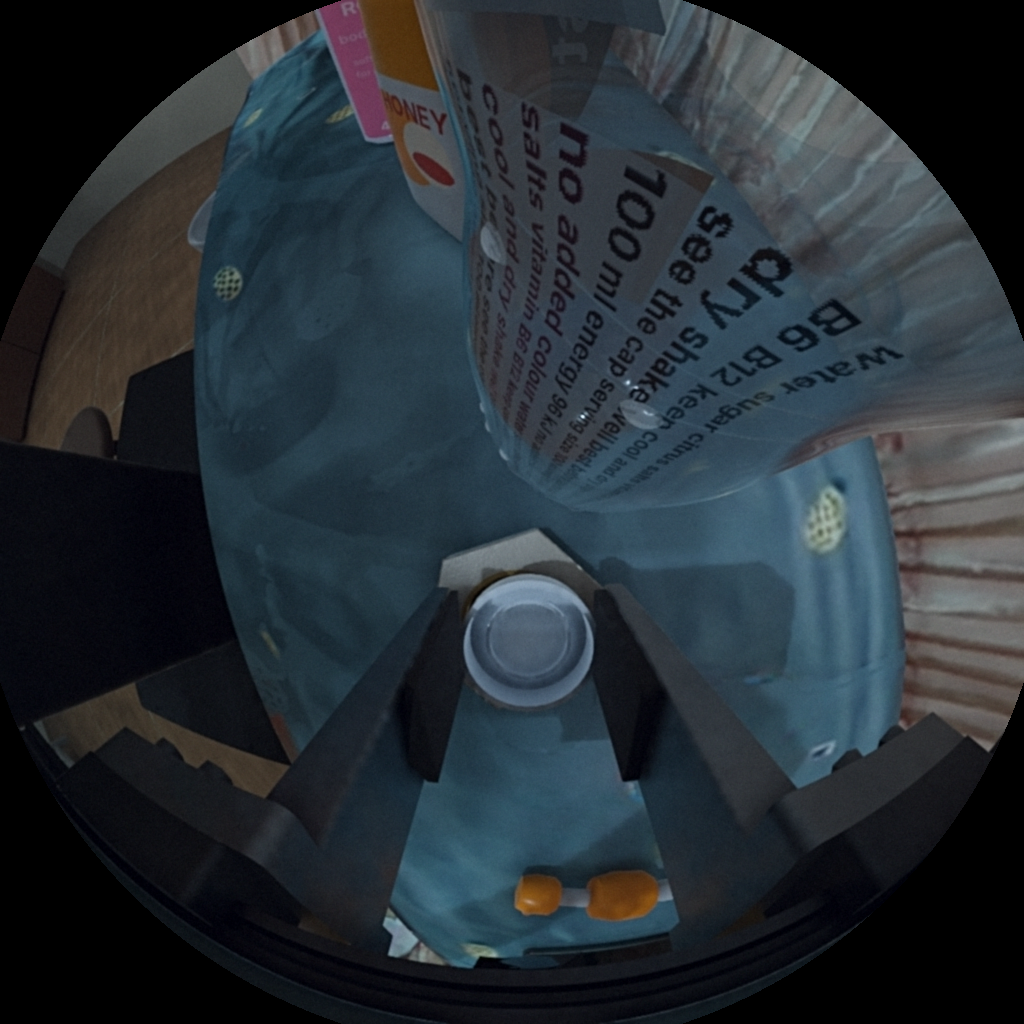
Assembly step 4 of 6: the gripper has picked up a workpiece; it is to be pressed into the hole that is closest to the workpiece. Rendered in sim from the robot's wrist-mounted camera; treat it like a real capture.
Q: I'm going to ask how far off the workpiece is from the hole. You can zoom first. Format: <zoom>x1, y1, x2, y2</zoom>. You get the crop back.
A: <zoom>420, 520, 660, 760</zoom>
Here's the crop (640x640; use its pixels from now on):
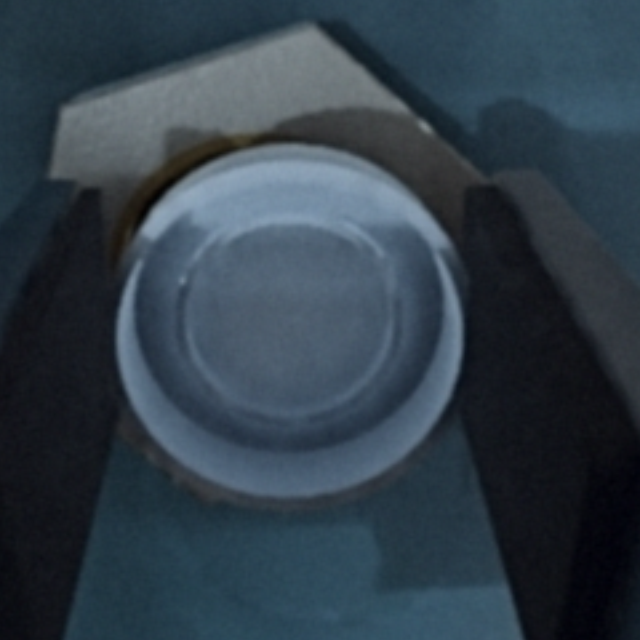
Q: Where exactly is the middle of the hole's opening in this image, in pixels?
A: [257, 282]
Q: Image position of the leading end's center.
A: [288, 308]
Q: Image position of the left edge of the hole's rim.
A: [119, 280]
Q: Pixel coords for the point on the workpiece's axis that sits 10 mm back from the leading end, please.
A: [289, 339]
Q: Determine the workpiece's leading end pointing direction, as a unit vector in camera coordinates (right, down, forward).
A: [0.03, 0.04, 1.00]
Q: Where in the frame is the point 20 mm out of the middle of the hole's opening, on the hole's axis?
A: [258, 330]
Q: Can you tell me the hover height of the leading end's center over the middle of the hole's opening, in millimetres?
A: 29.7 mm
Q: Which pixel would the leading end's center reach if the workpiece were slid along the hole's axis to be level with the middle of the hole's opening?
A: [280, 240]
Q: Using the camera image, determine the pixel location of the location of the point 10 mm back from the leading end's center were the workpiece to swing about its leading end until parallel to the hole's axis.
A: [292, 340]
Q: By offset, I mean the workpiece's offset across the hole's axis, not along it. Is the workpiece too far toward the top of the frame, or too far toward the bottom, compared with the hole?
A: Too far toward the top
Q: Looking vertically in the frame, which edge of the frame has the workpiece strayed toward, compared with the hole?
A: The top edge
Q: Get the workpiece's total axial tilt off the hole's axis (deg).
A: 2°
